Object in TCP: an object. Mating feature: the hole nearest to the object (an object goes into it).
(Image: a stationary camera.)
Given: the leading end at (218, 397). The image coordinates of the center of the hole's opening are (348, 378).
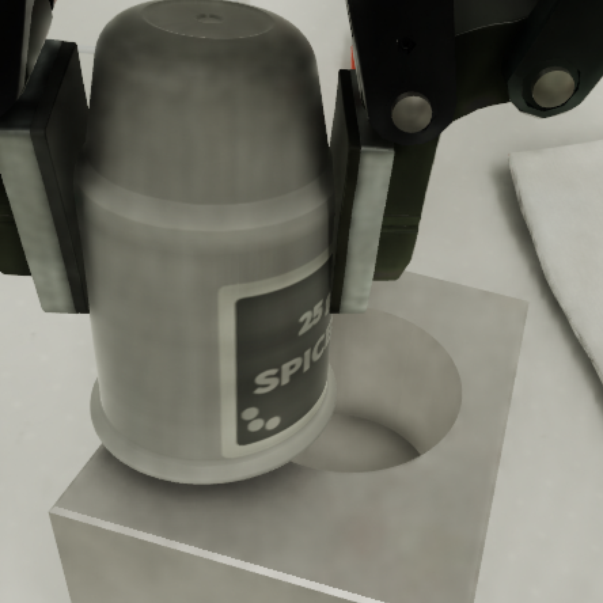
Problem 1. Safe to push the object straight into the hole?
Not yet. Move the object 25.2 mm to the right and 7.7 mm further from the camera. Then push it straight in.
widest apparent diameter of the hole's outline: 234 px
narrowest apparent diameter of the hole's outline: 166 px
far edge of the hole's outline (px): (344, 305)
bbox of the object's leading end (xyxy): [93, 325, 333, 489]
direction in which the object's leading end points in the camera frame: [-0.14, 0.82, 0.56]
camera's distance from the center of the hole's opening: 15.7 cm
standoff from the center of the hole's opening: 2.2 mm
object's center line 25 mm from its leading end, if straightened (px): (215, 295)
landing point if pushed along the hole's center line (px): (219, 405)
